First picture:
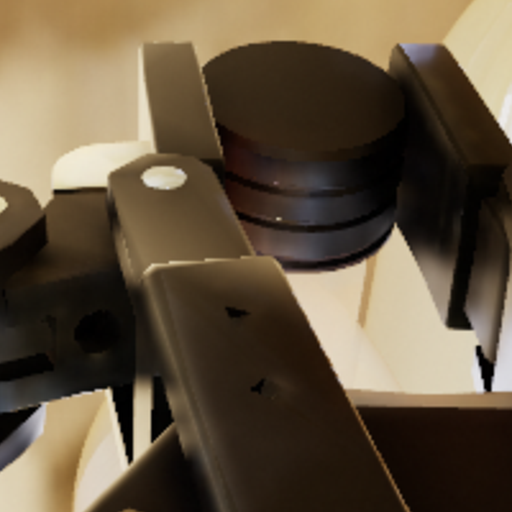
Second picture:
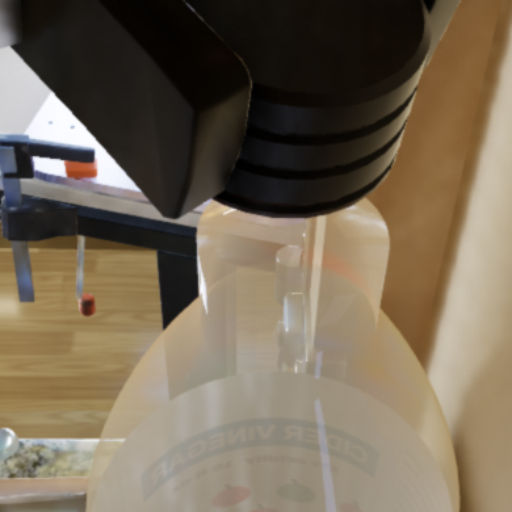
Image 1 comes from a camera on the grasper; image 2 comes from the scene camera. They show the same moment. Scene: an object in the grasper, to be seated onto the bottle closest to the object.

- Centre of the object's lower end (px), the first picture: (286, 205)
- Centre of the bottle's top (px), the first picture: (281, 253)
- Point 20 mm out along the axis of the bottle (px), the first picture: (292, 155)
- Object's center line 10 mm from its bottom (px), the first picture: (293, 146)
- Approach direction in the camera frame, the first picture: [0.03, 0.80, 0.60]
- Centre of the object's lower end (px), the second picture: (278, 123)
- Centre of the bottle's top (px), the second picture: (294, 236)
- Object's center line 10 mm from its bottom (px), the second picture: (287, 61)
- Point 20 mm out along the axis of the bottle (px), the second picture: (302, 115)
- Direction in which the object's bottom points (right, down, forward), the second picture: [-0.22, 0.57, 0.79]
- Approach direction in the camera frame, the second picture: [-0.13, 0.66, 0.74]
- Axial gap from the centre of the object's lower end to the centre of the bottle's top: 15.1 mm
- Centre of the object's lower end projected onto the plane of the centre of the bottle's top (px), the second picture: (274, 212)
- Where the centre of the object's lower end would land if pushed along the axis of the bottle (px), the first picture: (278, 278)

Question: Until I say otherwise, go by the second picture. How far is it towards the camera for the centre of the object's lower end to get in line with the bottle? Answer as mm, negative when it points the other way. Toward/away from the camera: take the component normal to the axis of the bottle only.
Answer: 4.2

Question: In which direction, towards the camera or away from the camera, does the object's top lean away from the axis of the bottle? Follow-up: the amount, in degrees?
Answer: 7° towards

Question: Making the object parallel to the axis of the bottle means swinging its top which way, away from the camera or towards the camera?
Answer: Away

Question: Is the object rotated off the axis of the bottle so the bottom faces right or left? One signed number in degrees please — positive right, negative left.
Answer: -5

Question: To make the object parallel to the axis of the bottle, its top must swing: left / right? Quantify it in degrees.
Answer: 5° left
